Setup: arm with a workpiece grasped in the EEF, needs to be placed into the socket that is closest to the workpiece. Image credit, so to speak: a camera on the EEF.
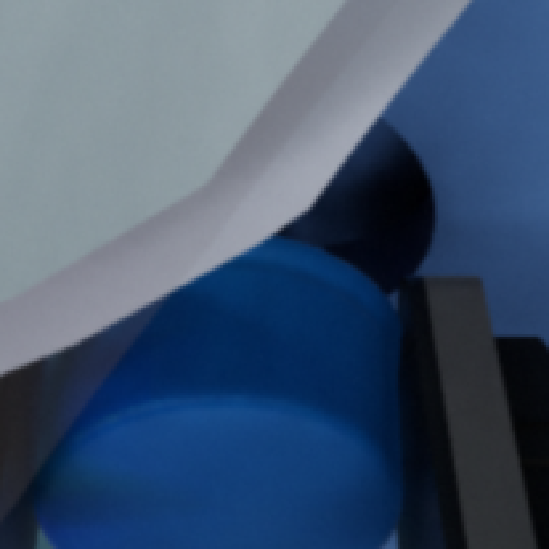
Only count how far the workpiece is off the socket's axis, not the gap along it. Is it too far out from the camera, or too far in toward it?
Too far out from the camera, 2.8 mm.

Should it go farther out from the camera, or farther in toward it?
Farther in toward the camera, 2.8 mm.

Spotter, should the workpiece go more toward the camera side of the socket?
Yes

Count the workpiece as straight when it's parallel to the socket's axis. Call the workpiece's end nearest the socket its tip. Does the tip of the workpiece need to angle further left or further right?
Further right

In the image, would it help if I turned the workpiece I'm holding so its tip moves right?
Yes

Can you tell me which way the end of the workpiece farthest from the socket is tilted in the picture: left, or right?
Right
